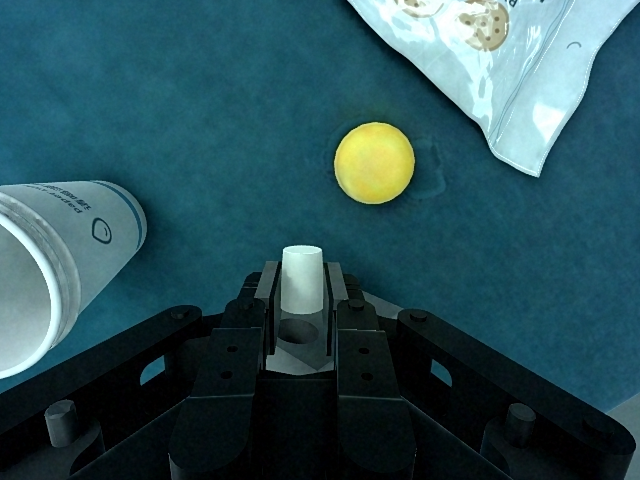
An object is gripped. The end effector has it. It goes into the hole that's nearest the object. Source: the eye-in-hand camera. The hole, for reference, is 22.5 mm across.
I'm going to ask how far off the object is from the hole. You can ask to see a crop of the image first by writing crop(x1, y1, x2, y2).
crop(210, 190, 420, 400)
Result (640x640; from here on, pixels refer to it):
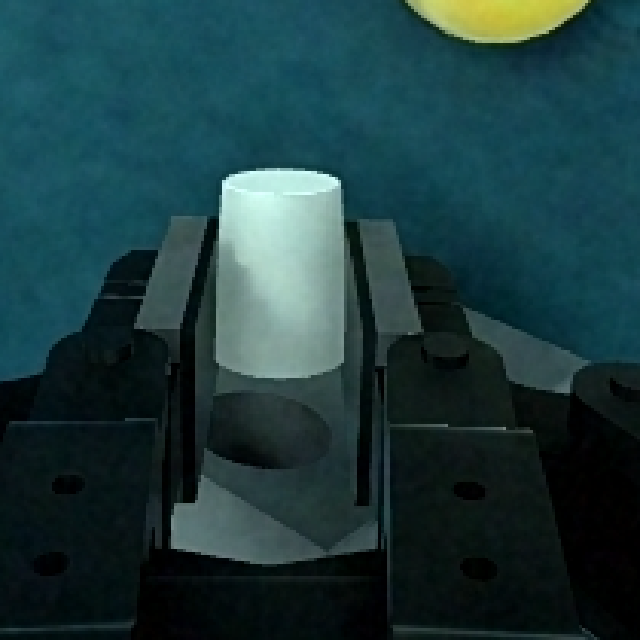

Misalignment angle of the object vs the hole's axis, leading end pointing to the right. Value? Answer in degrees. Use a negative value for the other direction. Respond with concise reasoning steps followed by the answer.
Leading end at (280, 352)
20 mm back along its center line: (282, 212)
If it were straight, that would be at (303, 218)
The difference has a component of 22.5 px to the left
At about 7.47 px/mm, that's 22.5 / 7.47 = 3.0 mm
Its back end leans asin(3.0 / 20) = 9° that way, so its leading end points to the right
Final answer: 9

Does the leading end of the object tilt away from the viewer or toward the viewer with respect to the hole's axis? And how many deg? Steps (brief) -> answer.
If it were straight, the object would be seen about 63° from end-on
It's seen about 69° from end-on
Its back end leans 69 - 63 = 6° away from the viewer, so its leading end points toward the viewer
Final answer: Toward, 6 deg

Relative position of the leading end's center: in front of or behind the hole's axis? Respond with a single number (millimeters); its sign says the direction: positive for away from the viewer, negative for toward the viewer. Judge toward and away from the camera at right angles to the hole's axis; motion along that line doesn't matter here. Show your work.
Leading end at (280, 352), hole at (262, 428)
Gap along the axis ≈ 21.2 mm
Pushed straight in, it lands at (257, 484)
Its miss has a component of 56.0 px toward the viewer
Scale that way ≈ 3.66 px/mm
Offset = 56.0 / 3.66 = 15.3 mm
Final answer: -15.3

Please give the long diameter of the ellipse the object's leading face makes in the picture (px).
137 px

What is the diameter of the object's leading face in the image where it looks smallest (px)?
50 px

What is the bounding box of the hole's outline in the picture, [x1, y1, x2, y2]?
[190, 391, 332, 469]

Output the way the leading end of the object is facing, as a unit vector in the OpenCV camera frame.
[-0.02, 0.98, 0.19]
